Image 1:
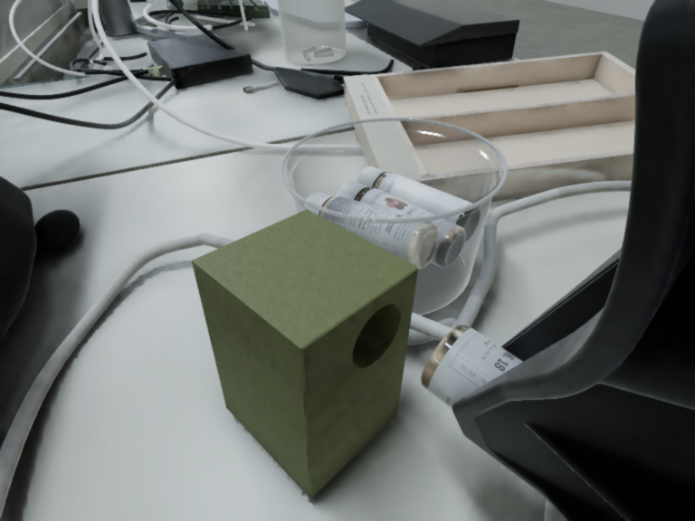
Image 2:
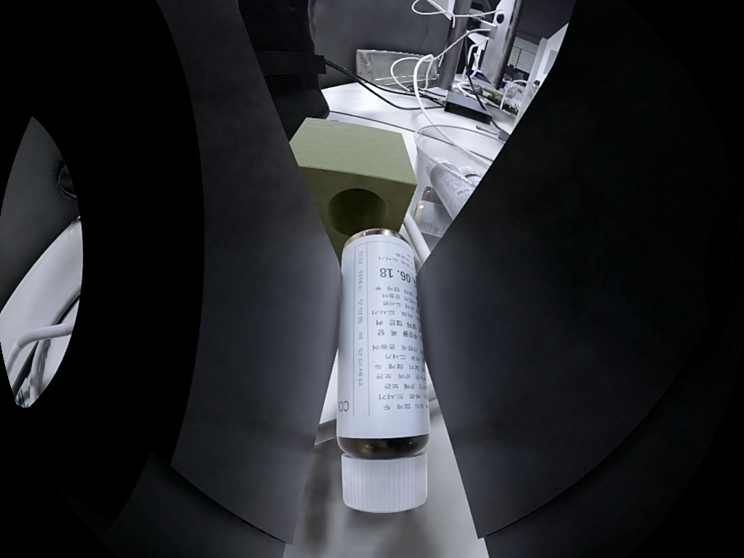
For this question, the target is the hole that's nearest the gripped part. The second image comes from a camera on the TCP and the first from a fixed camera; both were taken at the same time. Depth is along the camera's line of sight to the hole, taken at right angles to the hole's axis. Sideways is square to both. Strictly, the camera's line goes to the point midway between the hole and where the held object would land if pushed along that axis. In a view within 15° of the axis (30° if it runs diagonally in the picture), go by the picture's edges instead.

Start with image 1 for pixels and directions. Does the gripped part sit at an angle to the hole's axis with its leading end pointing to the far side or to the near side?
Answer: near side
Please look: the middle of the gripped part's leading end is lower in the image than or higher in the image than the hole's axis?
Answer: higher
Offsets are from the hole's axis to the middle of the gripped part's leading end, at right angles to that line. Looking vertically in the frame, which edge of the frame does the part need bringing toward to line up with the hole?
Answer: The bottom edge
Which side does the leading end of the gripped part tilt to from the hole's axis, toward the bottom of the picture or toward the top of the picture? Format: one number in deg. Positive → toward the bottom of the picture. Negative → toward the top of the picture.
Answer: -3
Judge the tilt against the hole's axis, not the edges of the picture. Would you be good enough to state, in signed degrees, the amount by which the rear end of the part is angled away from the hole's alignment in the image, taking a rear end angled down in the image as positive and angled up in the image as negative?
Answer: +3°
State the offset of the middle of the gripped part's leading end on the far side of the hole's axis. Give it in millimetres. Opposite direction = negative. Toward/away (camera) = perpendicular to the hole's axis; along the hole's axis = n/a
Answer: 3.4
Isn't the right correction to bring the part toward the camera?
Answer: Yes
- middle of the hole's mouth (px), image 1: (377, 336)
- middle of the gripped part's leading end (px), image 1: (440, 352)
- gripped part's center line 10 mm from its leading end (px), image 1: (468, 372)
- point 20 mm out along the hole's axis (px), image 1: (426, 369)
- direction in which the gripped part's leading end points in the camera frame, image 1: [-0.73, -0.49, 0.47]
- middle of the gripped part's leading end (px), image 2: (377, 249)
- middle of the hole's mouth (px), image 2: (356, 214)
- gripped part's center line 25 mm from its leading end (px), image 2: (379, 316)
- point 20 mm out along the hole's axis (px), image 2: (355, 249)
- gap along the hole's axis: 19.9 mm
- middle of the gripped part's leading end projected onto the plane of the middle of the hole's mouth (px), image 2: (375, 213)
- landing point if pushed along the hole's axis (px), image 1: (392, 321)
